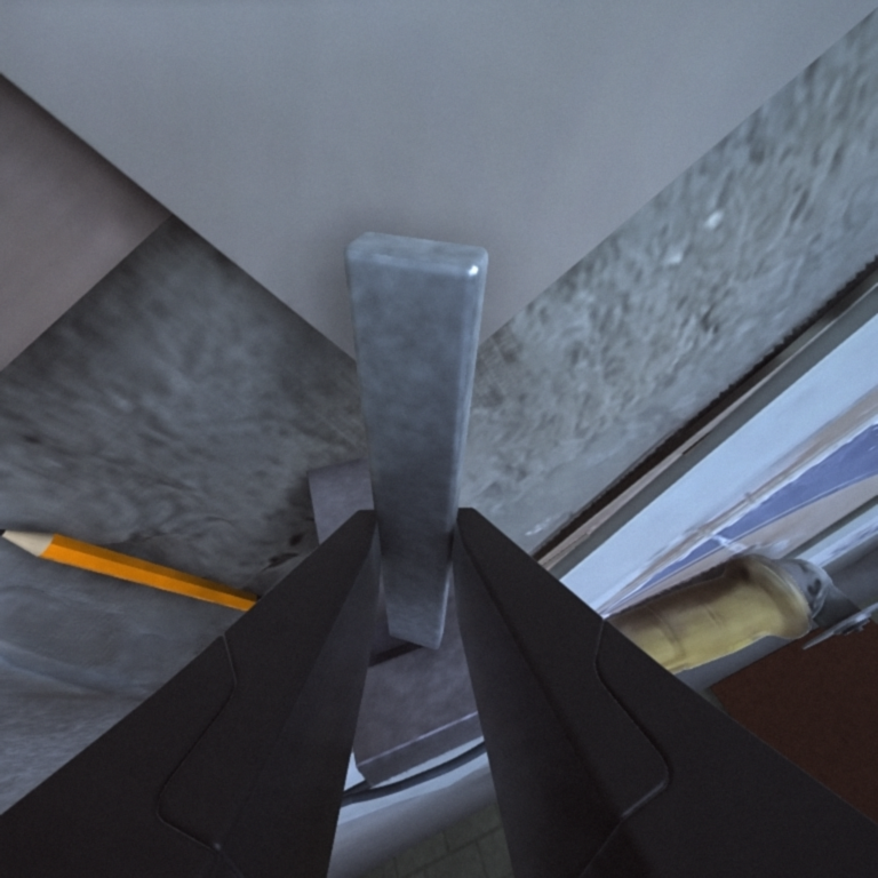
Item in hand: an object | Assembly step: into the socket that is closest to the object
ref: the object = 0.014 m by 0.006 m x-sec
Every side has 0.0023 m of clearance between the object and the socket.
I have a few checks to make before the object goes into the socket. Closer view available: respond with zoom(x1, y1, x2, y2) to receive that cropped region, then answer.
zoom(310, 490, 540, 720)
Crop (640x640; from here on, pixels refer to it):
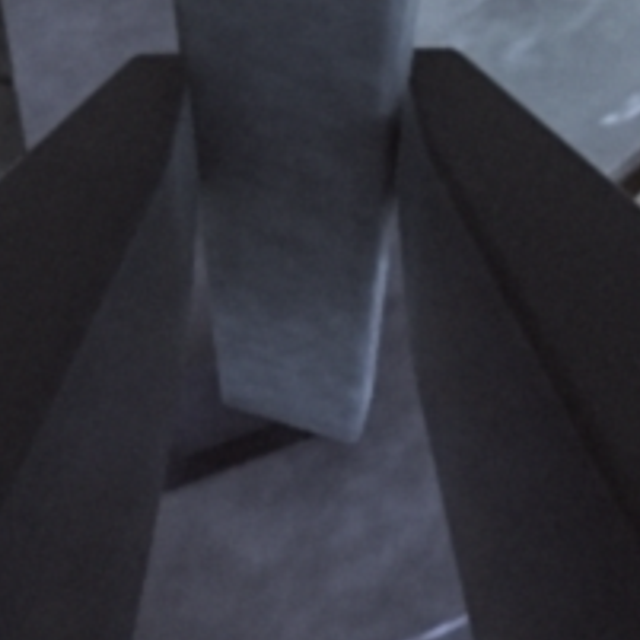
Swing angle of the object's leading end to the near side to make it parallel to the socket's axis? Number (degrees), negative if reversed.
0.9
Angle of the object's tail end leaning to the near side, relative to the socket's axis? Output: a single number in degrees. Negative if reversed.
0.9
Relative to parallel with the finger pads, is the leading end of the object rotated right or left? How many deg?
Right, 0.1°
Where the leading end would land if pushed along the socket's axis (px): (297, 405)
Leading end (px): (297, 396)
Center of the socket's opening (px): (234, 407)
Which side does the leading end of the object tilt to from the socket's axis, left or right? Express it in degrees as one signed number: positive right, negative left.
-1.5
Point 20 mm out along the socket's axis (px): (218, 317)
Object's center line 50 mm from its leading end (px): (297, 108)
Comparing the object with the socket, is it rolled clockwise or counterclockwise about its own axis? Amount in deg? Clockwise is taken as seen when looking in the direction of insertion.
Clockwise, 35.6°
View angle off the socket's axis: 21.1°
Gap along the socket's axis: 2.2 mm
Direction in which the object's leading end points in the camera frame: [-0.04, 0.72, 0.69]
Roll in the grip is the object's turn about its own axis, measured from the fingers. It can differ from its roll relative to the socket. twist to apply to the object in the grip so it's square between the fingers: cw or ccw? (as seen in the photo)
ccw
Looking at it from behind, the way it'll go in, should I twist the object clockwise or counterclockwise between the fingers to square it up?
counterclockwise
